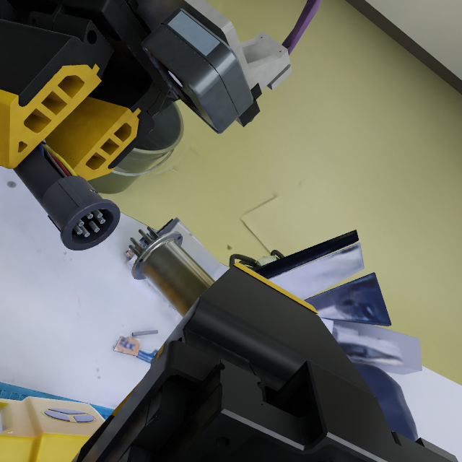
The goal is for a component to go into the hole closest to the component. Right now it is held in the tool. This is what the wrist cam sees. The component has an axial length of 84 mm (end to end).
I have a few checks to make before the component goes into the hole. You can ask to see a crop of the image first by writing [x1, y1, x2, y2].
[60, 140, 270, 350]
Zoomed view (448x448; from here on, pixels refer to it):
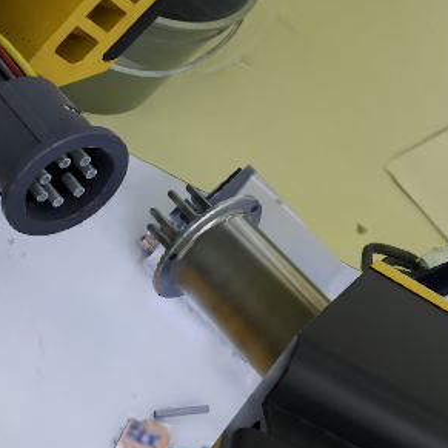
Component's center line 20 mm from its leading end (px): [229, 268]
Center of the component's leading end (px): [170, 206]
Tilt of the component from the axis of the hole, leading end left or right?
Left
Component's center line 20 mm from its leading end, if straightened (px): [226, 268]
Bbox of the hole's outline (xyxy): [25, 148, 112, 221]
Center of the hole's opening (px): [70, 185]
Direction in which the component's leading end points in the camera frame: [-0.69, -0.65, 0.31]
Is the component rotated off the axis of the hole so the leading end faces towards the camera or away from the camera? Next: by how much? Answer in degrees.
3° towards
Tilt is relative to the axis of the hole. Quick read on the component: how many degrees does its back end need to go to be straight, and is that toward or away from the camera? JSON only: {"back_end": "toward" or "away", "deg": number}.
{"back_end": "toward", "deg": 3}
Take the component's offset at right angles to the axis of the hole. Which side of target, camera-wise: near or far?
Far.
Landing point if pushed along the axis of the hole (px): [122, 153]
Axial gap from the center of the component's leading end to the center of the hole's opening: 18 mm
